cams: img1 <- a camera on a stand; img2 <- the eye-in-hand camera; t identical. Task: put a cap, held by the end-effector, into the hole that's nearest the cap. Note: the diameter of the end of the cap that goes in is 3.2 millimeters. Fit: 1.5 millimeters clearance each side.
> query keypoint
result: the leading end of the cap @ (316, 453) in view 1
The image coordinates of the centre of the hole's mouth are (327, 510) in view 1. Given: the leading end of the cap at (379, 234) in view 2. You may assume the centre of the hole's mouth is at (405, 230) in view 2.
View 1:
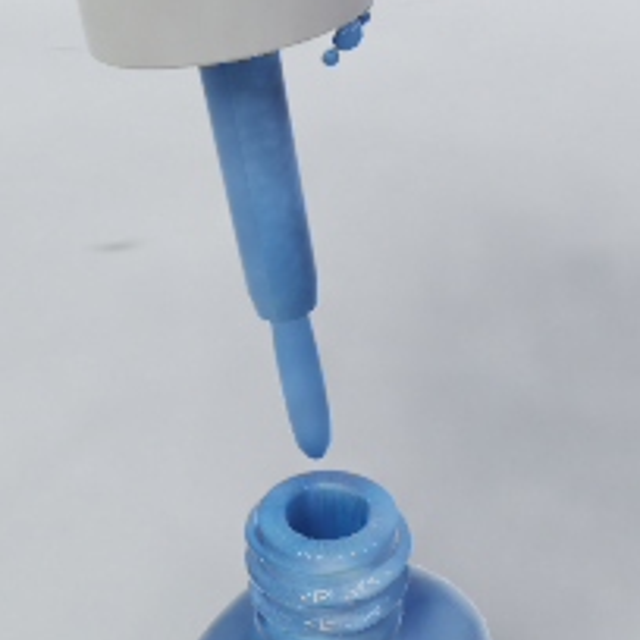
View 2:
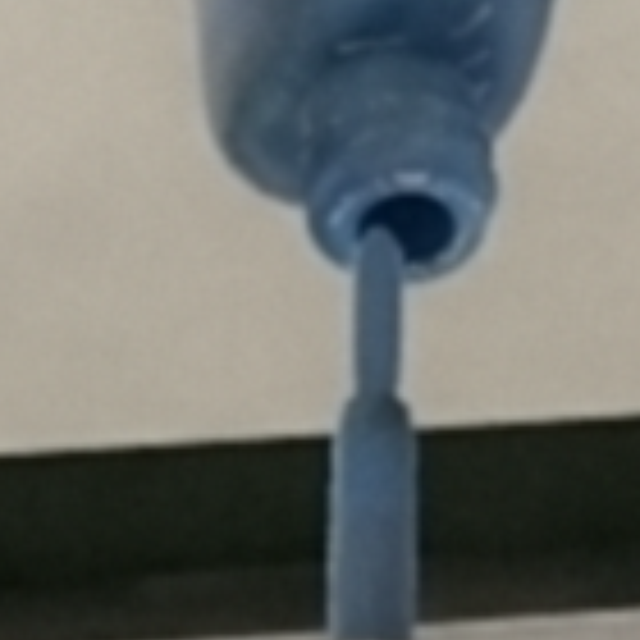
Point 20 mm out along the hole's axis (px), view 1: (326, 269)
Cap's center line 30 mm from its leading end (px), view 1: (242, 81)
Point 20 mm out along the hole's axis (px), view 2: (437, 465)
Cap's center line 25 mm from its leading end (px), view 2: (372, 576)
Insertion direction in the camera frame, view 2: [-0.12, -0.75, 0.65]
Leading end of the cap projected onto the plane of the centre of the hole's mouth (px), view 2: (375, 201)
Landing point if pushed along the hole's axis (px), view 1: (317, 484)
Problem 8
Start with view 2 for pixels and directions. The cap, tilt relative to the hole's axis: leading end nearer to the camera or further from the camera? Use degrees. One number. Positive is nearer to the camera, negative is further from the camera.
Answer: 7
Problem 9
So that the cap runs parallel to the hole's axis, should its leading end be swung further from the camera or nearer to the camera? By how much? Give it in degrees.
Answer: Further, 7°
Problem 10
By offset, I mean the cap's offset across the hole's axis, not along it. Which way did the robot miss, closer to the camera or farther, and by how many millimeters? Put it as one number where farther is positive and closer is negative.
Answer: -2.8 mm
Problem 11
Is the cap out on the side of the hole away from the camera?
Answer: No
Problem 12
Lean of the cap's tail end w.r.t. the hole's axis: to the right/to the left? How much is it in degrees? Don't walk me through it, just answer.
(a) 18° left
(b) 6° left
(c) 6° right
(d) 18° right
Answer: b
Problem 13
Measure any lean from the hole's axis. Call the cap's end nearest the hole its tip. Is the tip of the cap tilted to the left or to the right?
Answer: The tip is tilted to the right.
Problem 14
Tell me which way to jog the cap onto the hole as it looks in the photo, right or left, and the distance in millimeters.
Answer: Right, 1.7 millimeters
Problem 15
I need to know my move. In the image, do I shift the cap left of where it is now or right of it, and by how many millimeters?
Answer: Right of it, 1.7 mm
